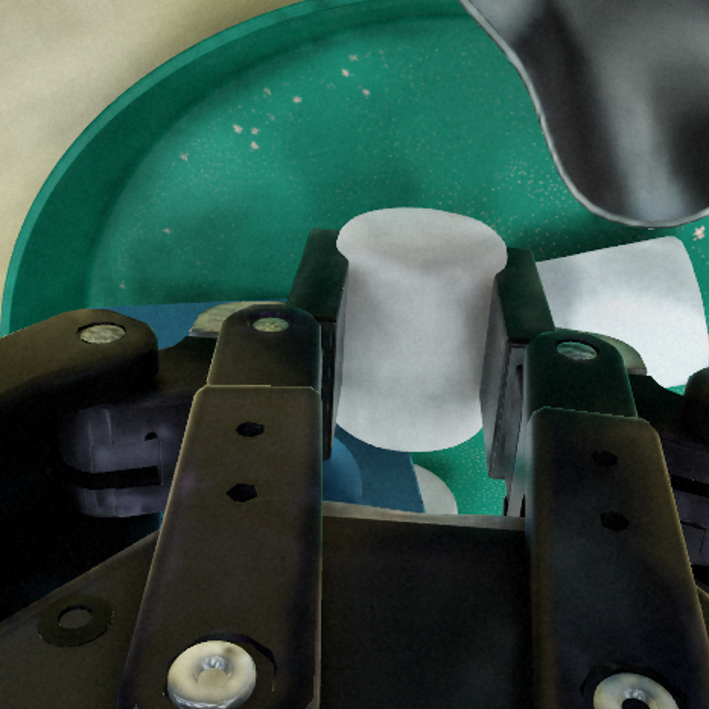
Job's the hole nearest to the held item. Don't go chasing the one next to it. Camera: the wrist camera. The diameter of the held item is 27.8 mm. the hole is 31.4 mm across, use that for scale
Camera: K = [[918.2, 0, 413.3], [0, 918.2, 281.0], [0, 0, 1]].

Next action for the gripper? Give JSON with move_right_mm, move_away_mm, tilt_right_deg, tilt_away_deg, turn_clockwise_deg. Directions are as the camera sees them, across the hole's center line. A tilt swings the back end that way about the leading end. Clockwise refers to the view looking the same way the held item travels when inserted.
{"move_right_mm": -23.0, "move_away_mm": -14.3, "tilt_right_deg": -1, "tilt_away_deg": -9, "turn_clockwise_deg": 0}
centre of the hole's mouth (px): (263, 485)
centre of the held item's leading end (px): (406, 409)
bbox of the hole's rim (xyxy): [160, 417, 361, 566]
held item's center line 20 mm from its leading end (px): (416, 304)
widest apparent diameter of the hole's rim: 201 px
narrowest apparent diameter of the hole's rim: 148 px
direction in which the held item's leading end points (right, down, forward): [-0.08, 0.90, 0.42]
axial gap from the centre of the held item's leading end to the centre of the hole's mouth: 4.3 mm
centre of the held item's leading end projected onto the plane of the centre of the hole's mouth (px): (405, 427)
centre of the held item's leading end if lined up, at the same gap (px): (262, 466)
